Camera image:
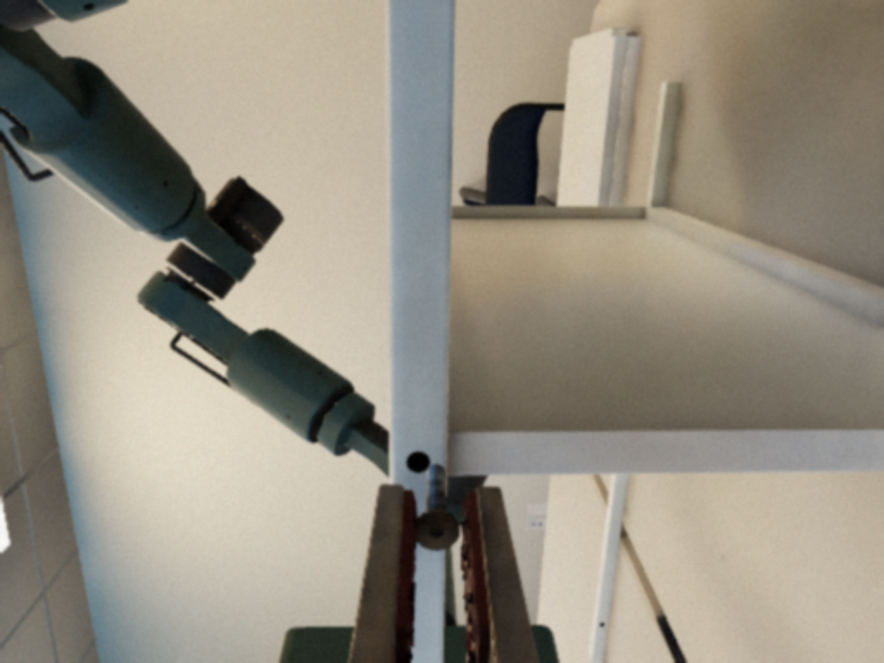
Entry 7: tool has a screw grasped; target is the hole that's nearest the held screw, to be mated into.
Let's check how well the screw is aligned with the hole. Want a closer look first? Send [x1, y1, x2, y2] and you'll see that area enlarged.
[360, 380, 540, 560]
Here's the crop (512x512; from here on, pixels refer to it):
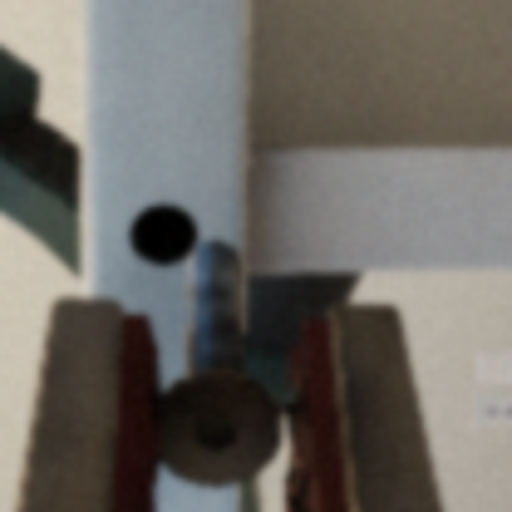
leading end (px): (213, 260)
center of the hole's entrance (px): (163, 234)
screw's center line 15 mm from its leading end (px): (215, 354)
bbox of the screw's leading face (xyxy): [187, 236, 240, 283]
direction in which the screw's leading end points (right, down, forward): [-0.02, -0.32, 0.95]
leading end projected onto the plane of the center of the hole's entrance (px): (211, 217)
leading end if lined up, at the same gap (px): (163, 278)
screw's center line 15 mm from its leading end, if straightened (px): (217, 350)

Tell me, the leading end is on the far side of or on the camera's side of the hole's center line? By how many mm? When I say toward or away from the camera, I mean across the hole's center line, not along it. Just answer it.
1.7 mm to the camera's side

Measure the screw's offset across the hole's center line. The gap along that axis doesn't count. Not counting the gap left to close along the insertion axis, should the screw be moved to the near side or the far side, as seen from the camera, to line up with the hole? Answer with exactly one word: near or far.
far

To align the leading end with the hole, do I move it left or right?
left
